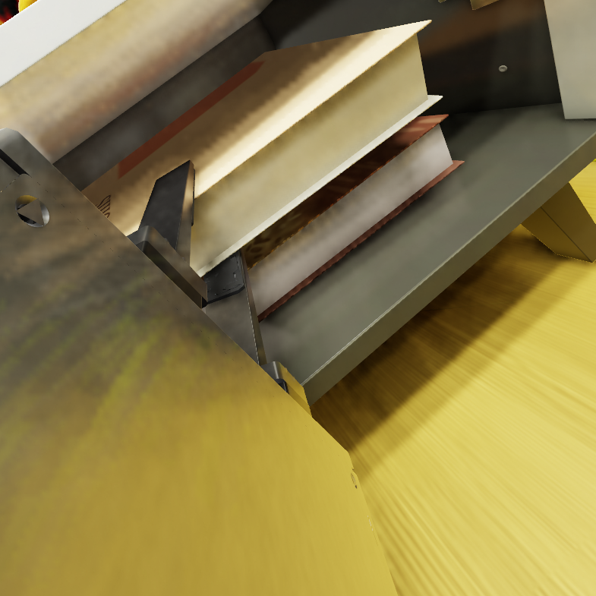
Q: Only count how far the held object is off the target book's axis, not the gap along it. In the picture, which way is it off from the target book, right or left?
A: left

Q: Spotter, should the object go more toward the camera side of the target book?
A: No

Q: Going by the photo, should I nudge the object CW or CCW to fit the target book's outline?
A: Nudge it 3° CCW.

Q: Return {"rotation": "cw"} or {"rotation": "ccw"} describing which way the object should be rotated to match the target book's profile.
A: {"rotation": "ccw"}

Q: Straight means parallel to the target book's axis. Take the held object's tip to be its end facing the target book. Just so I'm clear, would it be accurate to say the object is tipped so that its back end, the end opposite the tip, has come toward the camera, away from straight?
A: Yes
